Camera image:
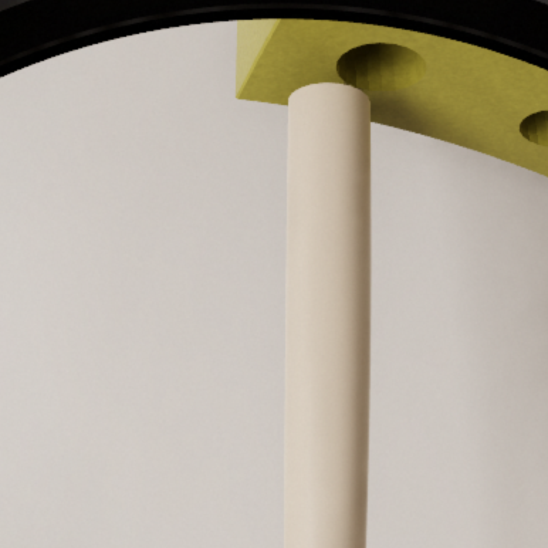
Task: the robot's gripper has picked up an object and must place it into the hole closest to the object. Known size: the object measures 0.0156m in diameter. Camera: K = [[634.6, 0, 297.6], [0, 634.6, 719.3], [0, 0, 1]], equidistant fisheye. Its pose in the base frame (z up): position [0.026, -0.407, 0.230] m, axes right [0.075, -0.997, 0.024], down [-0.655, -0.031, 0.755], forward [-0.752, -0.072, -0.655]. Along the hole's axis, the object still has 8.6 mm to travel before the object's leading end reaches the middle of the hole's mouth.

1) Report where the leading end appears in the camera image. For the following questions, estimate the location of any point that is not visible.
[328, 102]
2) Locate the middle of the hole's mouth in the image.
[381, 68]
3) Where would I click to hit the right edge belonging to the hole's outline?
[426, 69]
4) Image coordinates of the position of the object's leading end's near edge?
[326, 82]
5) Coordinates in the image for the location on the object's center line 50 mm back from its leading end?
[328, 322]
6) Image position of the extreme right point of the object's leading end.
[370, 102]
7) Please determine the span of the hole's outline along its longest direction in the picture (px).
90 px
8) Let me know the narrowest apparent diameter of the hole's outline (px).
48 px
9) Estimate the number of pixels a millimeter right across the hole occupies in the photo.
5.1
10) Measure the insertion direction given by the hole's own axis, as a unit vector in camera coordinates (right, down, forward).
[-0.01, -0.94, -0.33]
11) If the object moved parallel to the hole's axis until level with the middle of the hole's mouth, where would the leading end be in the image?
[327, 72]
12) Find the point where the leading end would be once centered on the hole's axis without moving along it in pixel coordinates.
[383, 97]
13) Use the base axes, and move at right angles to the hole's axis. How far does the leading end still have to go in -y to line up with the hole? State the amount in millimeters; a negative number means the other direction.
10.1
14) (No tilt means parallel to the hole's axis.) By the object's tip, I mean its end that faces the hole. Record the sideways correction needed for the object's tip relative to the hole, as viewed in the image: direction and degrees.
Left, 2°
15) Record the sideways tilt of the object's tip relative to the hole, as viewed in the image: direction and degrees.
Right, 2°
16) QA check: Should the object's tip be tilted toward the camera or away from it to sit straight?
The tip should be tilted 4° away from the camera.
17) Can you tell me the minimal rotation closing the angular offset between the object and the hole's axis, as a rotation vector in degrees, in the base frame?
[0, 4, 1]
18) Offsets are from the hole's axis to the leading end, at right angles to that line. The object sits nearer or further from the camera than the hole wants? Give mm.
Further, 1.4 mm.
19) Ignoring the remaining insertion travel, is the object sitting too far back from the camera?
Yes.
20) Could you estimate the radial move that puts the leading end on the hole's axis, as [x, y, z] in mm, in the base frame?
[2.1, -10.1, 2.3]
